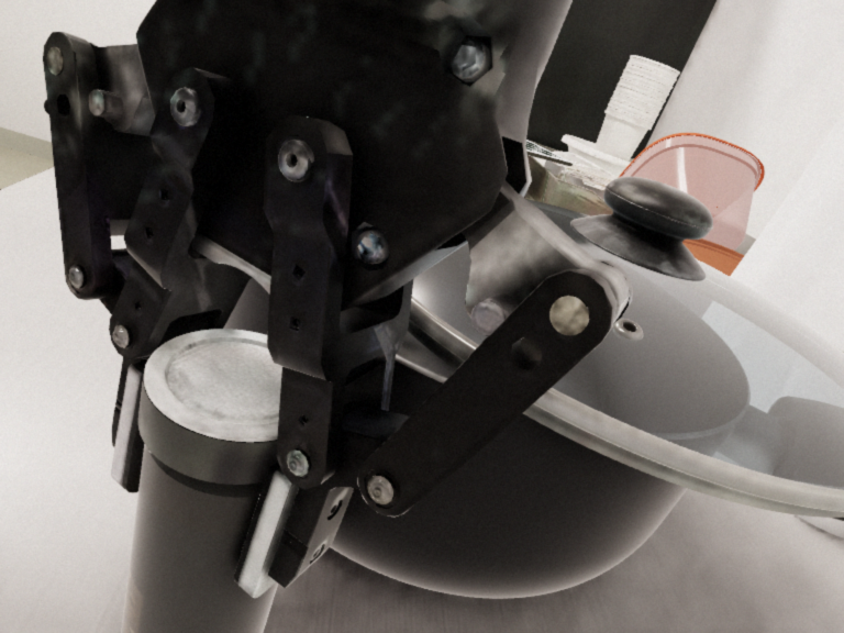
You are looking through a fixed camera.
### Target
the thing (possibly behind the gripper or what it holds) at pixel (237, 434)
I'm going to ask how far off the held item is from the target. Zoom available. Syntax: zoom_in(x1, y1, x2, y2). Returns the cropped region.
zoom_in(10, 260, 360, 610)
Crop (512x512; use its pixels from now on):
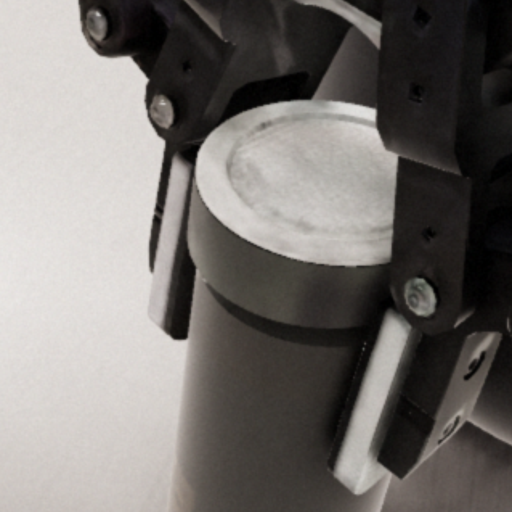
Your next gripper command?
Shift the held item 1.6 mm right and 1.1 mm to the far side. Then push it straight on.
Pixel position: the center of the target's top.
(332, 254)
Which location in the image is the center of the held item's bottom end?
(327, 233)
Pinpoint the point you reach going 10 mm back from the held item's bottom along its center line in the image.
(337, 185)
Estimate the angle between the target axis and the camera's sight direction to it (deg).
48°
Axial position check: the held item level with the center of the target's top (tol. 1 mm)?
No
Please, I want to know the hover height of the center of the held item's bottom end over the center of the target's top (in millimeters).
5.2 mm
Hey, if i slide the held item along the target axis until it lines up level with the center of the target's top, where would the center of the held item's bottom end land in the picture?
(322, 257)
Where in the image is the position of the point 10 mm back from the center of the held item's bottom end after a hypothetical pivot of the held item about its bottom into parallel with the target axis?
(337, 185)
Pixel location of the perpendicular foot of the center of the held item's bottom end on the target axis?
(337, 230)
